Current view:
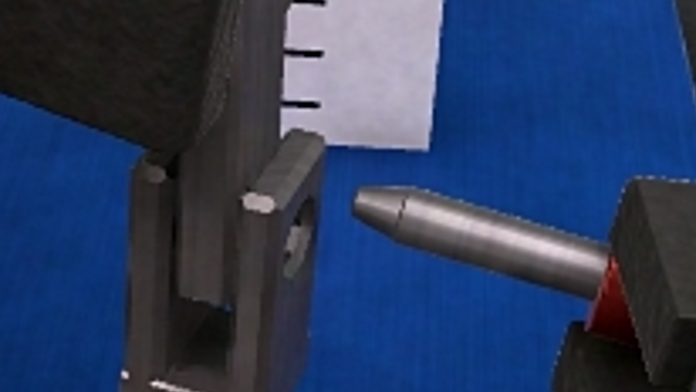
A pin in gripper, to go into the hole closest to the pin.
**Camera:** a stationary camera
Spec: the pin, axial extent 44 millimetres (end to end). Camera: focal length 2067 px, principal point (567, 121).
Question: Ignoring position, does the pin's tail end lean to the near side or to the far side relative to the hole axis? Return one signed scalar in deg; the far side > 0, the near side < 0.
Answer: 10
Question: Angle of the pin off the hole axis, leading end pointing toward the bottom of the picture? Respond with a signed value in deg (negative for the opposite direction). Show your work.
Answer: Leading end at (353, 200)
20 mm back along its center line: (582, 268)
If it were straight, that would be at (582, 263)
The difference has a component of 3.8 px toward the bottom of the picture
At about 12.07 px/mm, that's 3.8 / 12.07 = 0.3 mm
Its tail end leans asin(0.3 / 20) = 1° that way, so its leading end points toward the top of the picture
So: -1
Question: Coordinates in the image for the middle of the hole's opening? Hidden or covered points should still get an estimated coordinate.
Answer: (298, 236)
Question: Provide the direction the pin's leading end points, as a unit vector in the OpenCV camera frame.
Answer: [-0.96, -0.29, -0.03]
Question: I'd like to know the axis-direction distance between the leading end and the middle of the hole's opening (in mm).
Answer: 3.3 mm
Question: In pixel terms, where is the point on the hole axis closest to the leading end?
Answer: (336, 246)
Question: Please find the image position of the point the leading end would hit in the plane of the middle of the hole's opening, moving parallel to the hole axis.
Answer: (316, 189)
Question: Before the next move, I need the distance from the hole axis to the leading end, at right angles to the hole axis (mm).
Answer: 4.3 mm
